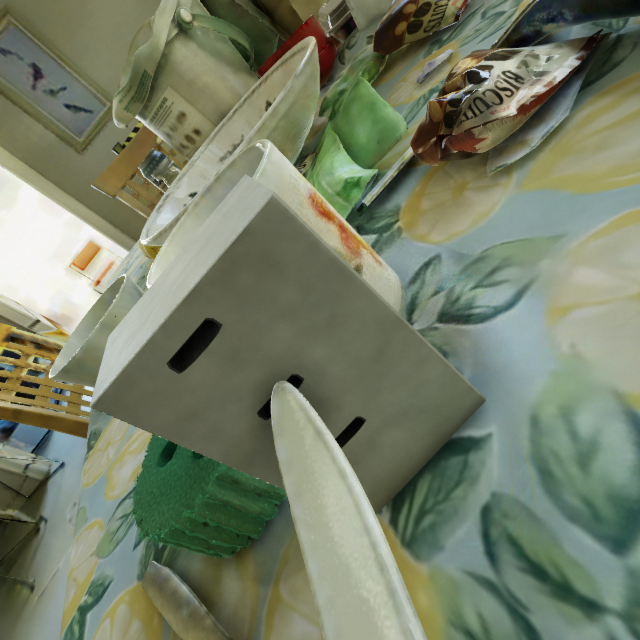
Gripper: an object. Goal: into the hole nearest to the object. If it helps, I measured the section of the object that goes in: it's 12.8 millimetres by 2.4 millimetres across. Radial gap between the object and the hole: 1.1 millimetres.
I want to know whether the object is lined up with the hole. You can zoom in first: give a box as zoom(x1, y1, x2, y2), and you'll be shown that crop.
zoom(140, 260, 370, 490)
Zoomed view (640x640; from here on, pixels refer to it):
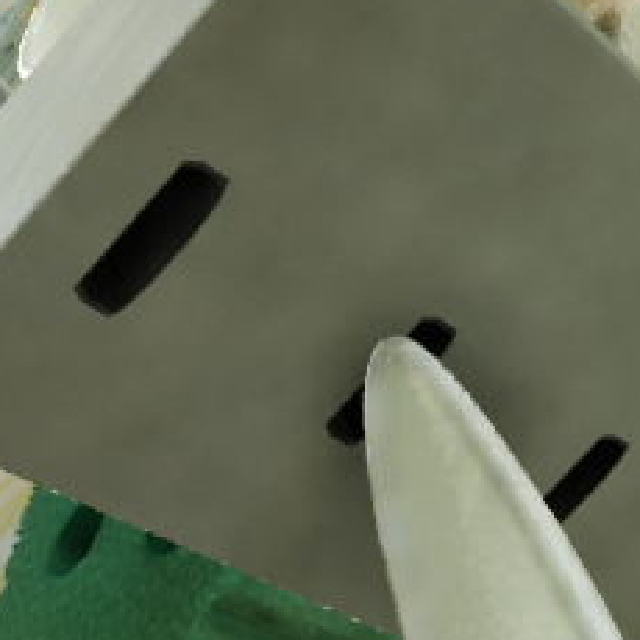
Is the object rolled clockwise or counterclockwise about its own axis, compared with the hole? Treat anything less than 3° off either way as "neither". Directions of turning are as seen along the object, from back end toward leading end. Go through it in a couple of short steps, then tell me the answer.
Across its leading end, its midline runs from (367, 359) to (401, 328)
Matched to the hole, that would run from (369, 360) to (400, 327)
So it's rolled about 6° clockwise
Final answer: clockwise
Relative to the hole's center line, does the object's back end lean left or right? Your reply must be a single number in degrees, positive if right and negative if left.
-1
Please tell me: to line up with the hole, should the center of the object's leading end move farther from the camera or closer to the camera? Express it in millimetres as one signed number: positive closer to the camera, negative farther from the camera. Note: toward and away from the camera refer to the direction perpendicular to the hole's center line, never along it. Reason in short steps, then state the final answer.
Leading end at (384, 344), hole at (392, 382)
Gap along the axis ≈ 2.5 mm
Pushed straight in, it lands at (378, 329)
Its miss has a component of 53.9 px closer to the camera
Scale that way ≈ 8.16 px/mm
Offset = 53.9 / 8.16 = 6.6 mm
Final answer: -6.6
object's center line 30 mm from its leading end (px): (481, 591)
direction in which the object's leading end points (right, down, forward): [-0.32, -0.45, 0.84]
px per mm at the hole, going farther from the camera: 7.9
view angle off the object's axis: 39°
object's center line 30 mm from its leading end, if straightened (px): (488, 580)
